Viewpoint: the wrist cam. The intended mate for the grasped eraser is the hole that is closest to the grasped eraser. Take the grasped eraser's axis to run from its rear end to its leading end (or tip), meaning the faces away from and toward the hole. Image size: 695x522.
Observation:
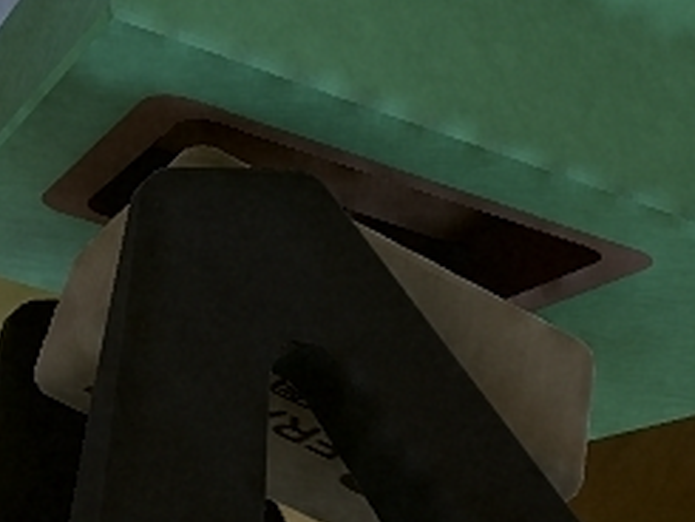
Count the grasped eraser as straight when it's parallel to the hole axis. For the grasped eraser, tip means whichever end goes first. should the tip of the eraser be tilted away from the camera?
no
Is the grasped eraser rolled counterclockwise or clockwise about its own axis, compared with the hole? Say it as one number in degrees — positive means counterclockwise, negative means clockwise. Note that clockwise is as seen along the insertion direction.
-1
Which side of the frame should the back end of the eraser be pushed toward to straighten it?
Right
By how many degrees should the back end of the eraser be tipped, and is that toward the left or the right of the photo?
5°, toward the right.
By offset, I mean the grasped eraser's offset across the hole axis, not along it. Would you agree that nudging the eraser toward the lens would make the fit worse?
Yes
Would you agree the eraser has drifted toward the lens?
Yes
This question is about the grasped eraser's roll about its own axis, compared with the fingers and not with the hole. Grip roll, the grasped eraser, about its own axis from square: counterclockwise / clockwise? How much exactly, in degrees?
0°
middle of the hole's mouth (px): (336, 231)
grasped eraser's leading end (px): (329, 297)
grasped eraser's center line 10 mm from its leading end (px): (304, 402)
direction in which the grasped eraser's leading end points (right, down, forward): [0.24, -0.77, 0.59]
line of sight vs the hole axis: 68°
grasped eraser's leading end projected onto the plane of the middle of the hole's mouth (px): (339, 218)
